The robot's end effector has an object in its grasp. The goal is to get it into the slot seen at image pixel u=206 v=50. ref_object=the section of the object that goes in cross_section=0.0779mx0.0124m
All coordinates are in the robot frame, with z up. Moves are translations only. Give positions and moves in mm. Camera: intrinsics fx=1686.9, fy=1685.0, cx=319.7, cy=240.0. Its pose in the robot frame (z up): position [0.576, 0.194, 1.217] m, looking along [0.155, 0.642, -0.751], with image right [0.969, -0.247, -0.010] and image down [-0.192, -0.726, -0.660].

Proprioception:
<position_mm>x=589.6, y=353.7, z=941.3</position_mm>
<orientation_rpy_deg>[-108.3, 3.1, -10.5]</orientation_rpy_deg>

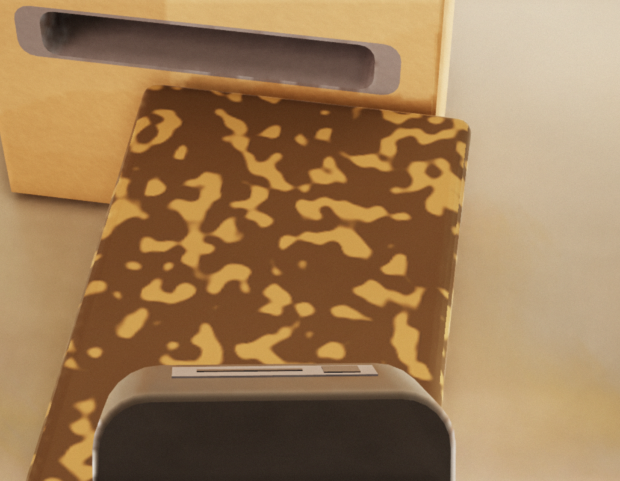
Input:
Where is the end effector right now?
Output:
x=589.6, y=353.7, z=941.3
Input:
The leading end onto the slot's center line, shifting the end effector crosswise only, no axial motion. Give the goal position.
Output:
x=566.9, y=363.4, z=953.9
